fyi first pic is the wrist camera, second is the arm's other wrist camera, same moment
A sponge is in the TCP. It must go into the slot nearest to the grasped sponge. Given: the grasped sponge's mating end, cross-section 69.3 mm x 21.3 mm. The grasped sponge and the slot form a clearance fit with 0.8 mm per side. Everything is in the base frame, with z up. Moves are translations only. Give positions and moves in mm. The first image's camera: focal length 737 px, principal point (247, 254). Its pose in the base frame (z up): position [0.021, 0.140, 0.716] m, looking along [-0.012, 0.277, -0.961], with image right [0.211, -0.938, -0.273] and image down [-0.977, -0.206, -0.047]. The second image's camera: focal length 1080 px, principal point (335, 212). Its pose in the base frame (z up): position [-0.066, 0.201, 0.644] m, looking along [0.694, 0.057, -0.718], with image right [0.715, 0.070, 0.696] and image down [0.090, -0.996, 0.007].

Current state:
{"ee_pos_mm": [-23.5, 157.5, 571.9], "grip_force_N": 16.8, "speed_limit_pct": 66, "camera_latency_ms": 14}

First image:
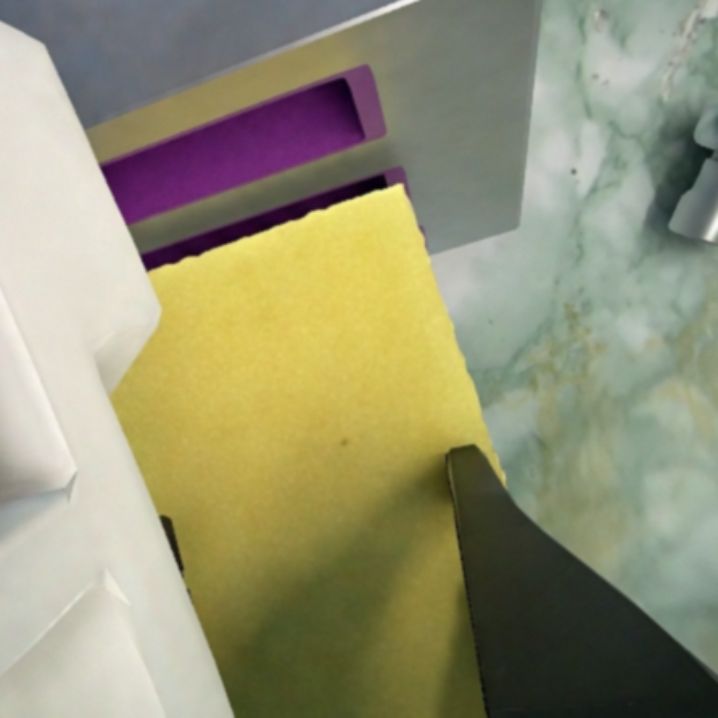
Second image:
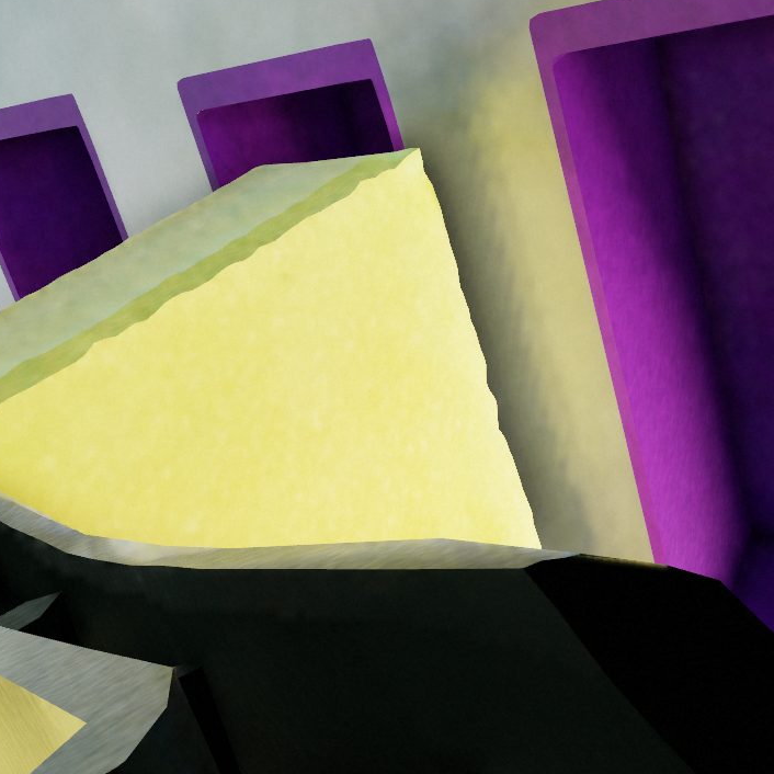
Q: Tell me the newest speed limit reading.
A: 66%

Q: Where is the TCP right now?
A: [-23.5, 157.5, 571.9]

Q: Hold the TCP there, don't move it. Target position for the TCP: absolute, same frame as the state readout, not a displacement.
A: [-23.5, 157.5, 571.9]
